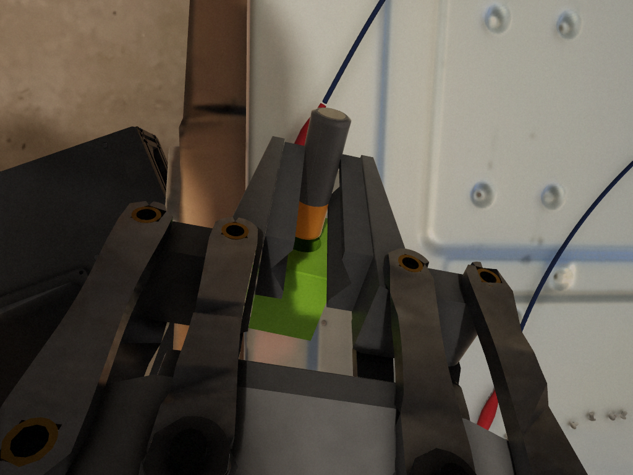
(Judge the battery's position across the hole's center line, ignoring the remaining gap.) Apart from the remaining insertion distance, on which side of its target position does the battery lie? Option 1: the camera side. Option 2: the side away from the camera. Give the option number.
2
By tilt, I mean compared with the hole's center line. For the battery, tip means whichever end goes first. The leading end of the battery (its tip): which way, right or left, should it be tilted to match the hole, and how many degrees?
Left, 3°
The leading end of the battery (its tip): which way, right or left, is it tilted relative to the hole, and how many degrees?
Right, 3°
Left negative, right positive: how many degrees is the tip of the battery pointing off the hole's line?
3°
